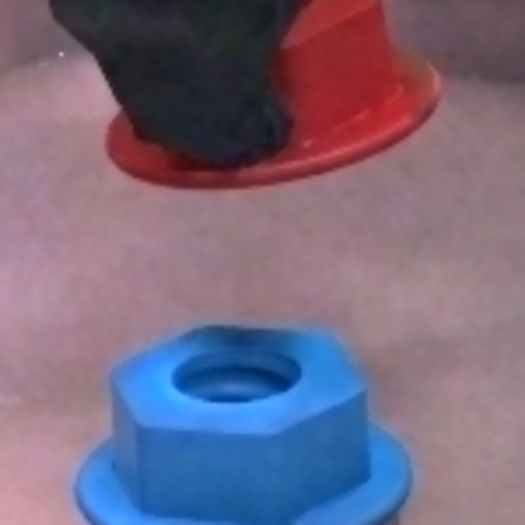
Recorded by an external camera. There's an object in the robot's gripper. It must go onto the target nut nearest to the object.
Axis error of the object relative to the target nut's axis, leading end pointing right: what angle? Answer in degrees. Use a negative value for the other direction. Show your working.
Leading end at [274, 125]
10 mm back along its center line: [257, 33]
If it were straight, that would be at [269, 32]
The difference has a component of 12.3 px left
At about 9.98 px/mm, that's 12.3 / 9.98 = 1.2 mm
Its upper end leans asin(1.2 / 10) = 7° that way, so its leading end points right
Answer: +7

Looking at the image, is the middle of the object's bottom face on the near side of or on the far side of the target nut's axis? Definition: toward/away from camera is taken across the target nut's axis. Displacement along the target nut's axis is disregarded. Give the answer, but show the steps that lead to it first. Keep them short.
Leading end at [274, 125], target nut at [236, 374]
Gap along the axis ≈ 21.8 mm
Pushed straight on, it lands at [286, 320]
Its miss has a component of 50.4 px to the far side
Scale that way ≈ 4.13 px/mm
Offset = 50.4 / 4.13 = 12.2 mm
Answer: Far side

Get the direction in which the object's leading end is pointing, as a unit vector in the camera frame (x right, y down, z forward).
[0.20, 0.91, 0.36]
